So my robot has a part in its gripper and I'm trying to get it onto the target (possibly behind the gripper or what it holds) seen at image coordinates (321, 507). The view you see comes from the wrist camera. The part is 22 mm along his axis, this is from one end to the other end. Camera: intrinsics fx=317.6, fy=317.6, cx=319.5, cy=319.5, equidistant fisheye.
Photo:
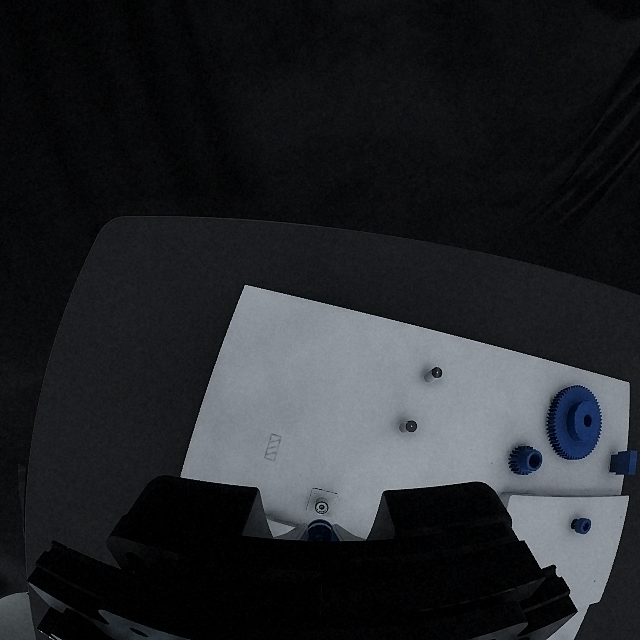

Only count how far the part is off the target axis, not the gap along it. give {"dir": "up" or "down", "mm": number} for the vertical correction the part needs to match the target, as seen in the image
{"dir": "up", "mm": 6.1}
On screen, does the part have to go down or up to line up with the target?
Up
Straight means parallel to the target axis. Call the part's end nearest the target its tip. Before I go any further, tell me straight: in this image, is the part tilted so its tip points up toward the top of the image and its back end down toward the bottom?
No
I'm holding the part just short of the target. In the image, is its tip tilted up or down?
Down
